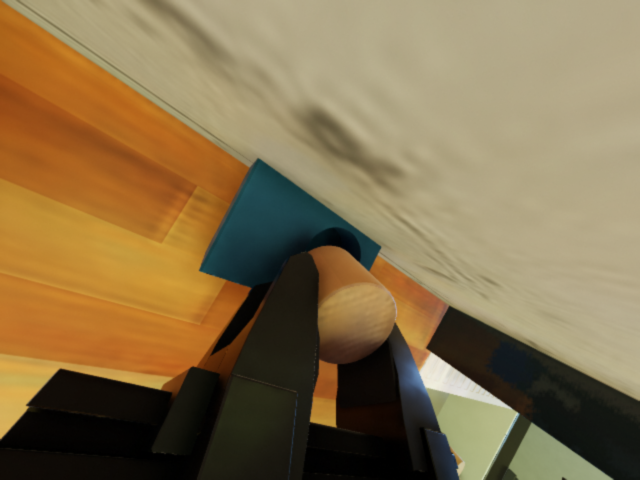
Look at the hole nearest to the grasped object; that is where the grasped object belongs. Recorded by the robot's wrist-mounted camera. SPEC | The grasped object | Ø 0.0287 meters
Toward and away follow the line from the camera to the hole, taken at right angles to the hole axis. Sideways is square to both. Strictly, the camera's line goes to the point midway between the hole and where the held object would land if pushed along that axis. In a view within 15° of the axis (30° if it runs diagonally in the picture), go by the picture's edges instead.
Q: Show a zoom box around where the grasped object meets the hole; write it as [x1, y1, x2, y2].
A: [260, 190, 420, 350]
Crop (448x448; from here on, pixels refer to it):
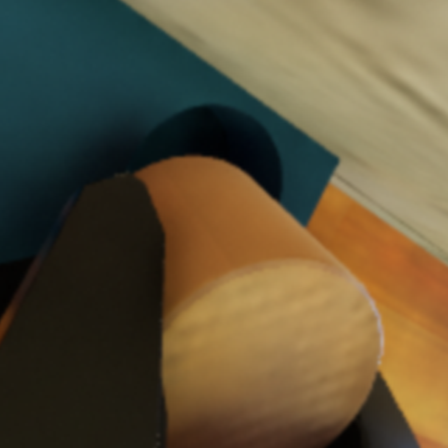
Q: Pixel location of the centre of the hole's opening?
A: [206, 195]
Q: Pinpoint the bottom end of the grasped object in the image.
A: [181, 244]
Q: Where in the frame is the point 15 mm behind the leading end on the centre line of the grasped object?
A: [216, 303]
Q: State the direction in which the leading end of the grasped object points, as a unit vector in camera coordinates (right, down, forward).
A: [-0.27, -0.32, 0.91]
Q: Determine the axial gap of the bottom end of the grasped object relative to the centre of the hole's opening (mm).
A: 5
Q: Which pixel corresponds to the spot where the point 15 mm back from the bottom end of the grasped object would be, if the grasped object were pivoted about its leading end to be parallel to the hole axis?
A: [233, 288]
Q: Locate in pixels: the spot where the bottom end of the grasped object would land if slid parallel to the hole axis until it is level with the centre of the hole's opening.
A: [166, 231]
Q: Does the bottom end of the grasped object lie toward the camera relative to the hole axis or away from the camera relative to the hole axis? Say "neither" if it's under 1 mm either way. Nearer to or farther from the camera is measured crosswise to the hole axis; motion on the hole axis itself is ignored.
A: Toward
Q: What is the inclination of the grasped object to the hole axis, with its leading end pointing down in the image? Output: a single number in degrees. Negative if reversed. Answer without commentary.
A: -10
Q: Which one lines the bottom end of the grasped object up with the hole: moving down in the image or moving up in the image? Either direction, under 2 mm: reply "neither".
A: Up
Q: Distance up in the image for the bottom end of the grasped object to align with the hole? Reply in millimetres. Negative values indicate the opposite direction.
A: 8
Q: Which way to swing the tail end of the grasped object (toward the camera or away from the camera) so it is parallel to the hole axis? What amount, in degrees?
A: 3 degrees away
